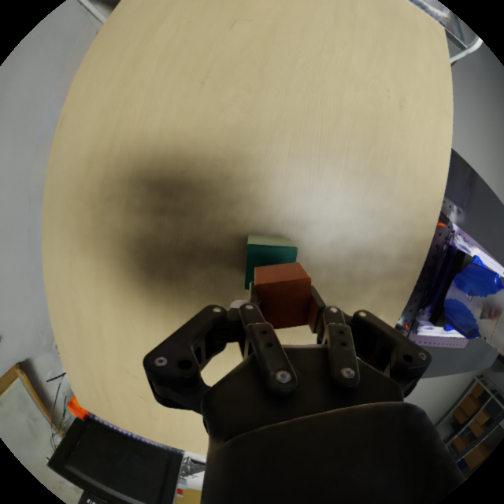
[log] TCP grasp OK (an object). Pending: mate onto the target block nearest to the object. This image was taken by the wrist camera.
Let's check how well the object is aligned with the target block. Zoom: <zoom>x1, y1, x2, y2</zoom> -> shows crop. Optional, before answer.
<zoom>220, 220, 320, 320</zoom>
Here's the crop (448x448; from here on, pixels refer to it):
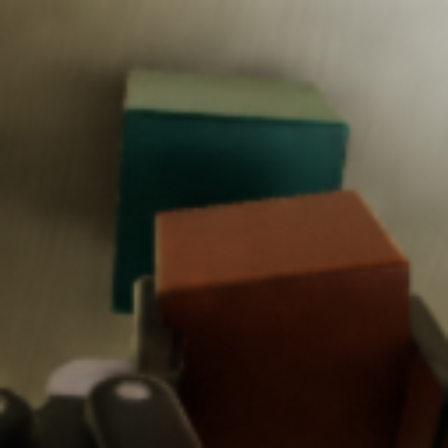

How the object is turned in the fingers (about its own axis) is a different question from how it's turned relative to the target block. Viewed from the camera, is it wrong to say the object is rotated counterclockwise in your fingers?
No

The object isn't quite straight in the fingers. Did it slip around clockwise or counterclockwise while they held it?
It slipped around counterclockwise, 11 degrees.

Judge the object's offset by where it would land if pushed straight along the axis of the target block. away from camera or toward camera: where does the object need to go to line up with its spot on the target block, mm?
toward camera, 4.6 mm

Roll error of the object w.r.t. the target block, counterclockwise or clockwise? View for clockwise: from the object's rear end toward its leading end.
counterclockwise

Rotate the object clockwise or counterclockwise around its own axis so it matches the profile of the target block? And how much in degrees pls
clockwise, 10 degrees

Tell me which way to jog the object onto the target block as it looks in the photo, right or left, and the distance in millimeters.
Left, 3.7 millimeters

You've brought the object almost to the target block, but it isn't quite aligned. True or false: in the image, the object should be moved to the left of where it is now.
True
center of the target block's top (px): [228, 222]
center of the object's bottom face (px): [264, 293]
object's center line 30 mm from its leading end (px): [285, 362]
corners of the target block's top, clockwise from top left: [122, 107], [351, 123], [324, 327], [109, 315]
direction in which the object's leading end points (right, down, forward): [0.00, -0.24, 0.97]
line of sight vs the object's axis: 24 degrees
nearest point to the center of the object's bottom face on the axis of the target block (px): [240, 277]
